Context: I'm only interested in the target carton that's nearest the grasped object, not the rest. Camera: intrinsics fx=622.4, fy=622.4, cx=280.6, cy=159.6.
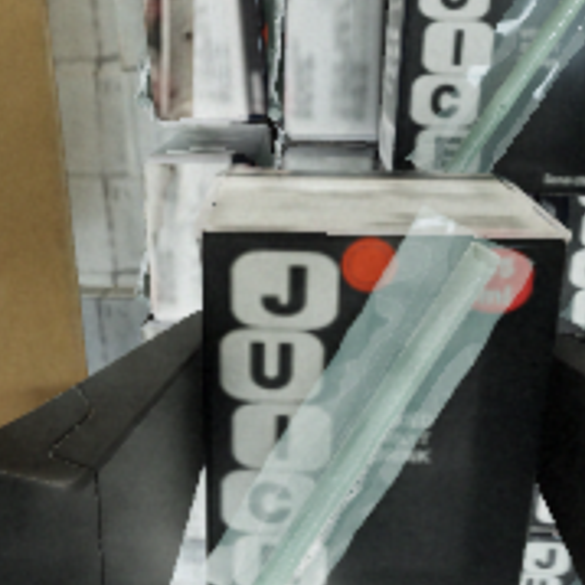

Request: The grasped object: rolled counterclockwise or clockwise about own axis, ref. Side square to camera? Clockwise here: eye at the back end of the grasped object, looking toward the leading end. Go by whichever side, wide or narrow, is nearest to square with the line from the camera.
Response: clockwise

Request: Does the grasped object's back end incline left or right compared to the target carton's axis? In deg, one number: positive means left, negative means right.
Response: -1.9

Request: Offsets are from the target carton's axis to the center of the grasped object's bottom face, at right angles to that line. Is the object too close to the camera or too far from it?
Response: Too close
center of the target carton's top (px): (334, 237)
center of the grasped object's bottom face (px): (351, 321)
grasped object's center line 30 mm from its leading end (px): (371, 426)
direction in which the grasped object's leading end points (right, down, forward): [0.02, -0.25, 0.97]
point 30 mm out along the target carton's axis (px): (338, 281)
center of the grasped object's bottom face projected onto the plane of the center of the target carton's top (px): (340, 226)
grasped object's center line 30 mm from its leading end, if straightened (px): (363, 420)
